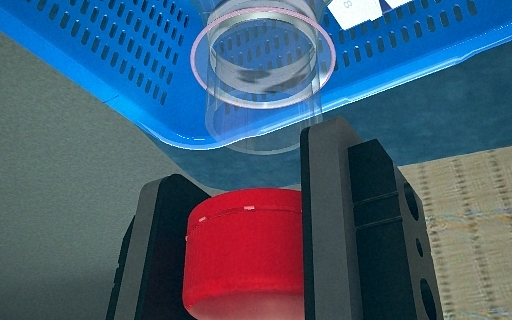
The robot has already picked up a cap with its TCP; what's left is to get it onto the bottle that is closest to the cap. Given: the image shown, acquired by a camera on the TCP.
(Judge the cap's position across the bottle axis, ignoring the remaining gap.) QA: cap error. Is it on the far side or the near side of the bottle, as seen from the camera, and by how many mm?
Far side, 3 mm

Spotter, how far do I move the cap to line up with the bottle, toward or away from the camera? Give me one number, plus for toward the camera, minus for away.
+3 mm

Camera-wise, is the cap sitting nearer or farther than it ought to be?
farther
